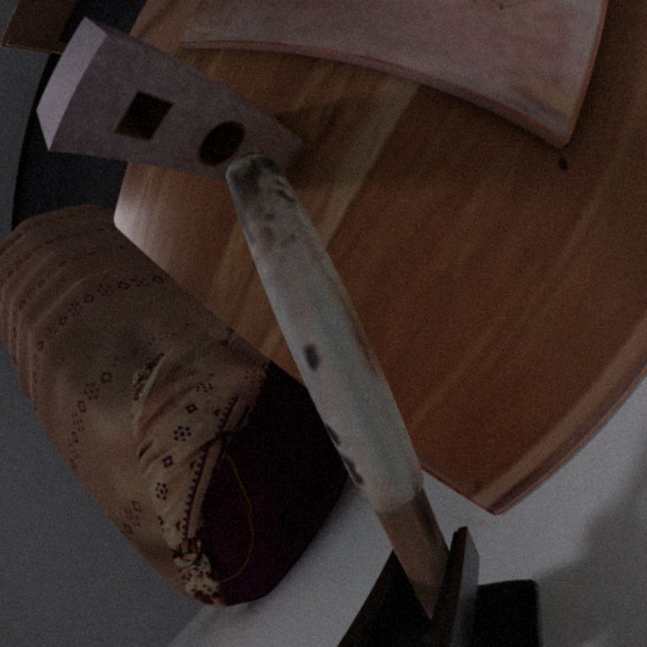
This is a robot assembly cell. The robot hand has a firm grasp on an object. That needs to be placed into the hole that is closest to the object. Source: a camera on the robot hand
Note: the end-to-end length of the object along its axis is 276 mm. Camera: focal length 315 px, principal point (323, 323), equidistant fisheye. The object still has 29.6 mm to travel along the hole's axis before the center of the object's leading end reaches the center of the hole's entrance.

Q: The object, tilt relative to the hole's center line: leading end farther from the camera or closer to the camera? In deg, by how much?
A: farther, 7°
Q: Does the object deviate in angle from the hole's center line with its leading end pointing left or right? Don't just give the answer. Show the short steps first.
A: Leading end at (249, 164)
50 mm back along its center line: (289, 256)
If it were straight, that would be at (321, 239)
The difference has a component of 33.8 px left
At about 2.54 px/mm, that's 33.8 / 2.54 = 13.3 mm
Its rear end leans asin(13.3 / 50) = 15° that way, so its leading end points right
Final answer: right
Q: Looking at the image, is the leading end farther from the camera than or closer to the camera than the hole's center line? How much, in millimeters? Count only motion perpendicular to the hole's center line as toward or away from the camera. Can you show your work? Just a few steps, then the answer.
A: Leading end at (249, 164), hole at (222, 144)
Gap along the axis ≈ 29.6 mm
Pushed straight in, it lands at (216, 132)
Its miss has a component of 12.2 px closer to the camera
Scale that way ≈ 1.24 px/mm
Offset = 12.2 / 1.24 = 9.8 mm
Final answer: closer, 9.8 mm
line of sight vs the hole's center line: 49°
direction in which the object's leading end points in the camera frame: [-0.41, -0.90, 0.14]
